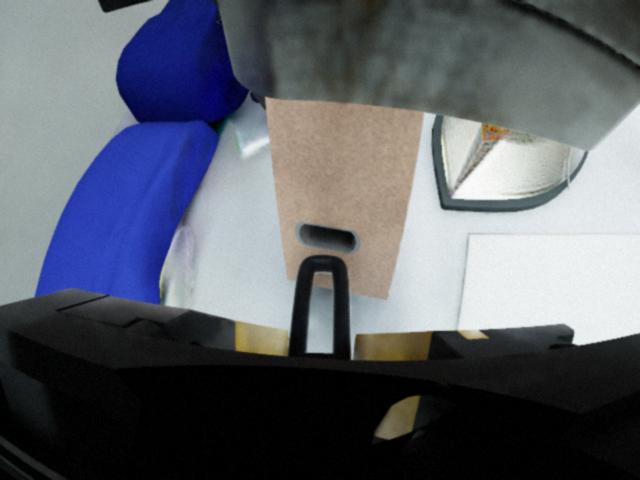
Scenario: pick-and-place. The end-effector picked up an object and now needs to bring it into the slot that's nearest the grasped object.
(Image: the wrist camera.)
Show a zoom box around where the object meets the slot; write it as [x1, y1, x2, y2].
[200, 190, 370, 360]
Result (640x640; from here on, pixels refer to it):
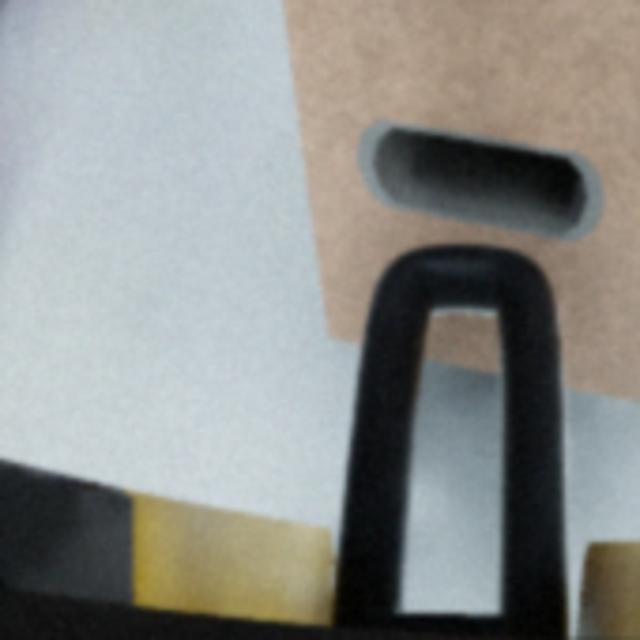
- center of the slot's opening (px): (478, 181)
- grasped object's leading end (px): (465, 252)
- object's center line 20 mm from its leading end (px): (457, 426)
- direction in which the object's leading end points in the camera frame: [0.04, -0.79, 0.61]
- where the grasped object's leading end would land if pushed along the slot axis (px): (476, 225)
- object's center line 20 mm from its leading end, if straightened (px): (407, 401)

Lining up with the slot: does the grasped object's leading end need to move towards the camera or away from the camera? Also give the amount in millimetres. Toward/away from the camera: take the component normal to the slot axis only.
6.2 mm towards

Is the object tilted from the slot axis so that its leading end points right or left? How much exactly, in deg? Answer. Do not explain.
15.2° left

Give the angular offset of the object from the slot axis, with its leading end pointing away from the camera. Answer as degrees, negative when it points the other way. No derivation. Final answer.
-5.9

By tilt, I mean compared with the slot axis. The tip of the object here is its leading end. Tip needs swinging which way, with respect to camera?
Away from the camera.
